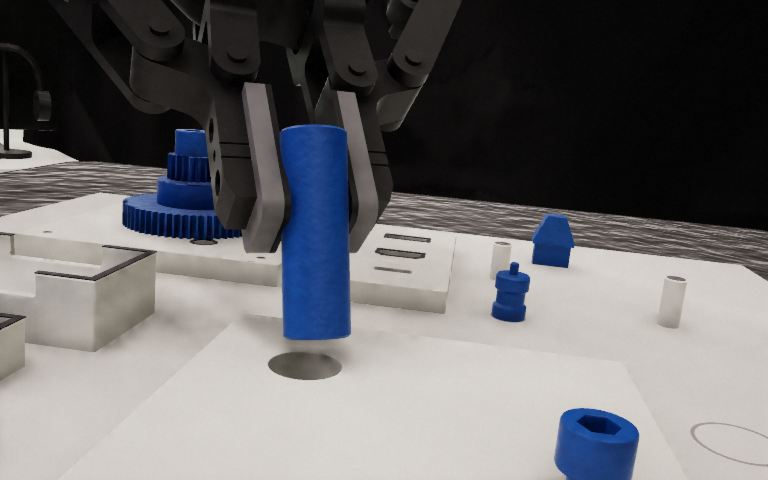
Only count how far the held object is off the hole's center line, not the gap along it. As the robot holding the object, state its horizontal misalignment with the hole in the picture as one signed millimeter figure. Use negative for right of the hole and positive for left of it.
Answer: -2.3 mm
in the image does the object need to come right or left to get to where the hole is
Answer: left
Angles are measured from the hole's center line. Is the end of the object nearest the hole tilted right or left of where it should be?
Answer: right
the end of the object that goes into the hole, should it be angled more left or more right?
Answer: left
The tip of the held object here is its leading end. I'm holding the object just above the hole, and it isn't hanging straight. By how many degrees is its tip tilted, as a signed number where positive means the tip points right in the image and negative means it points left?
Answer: 5°
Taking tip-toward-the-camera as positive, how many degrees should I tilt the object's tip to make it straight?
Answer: -15 degrees
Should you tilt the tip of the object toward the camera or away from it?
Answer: away
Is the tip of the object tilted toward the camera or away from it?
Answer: toward
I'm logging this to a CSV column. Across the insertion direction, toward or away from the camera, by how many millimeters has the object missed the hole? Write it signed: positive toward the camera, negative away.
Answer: -2.3
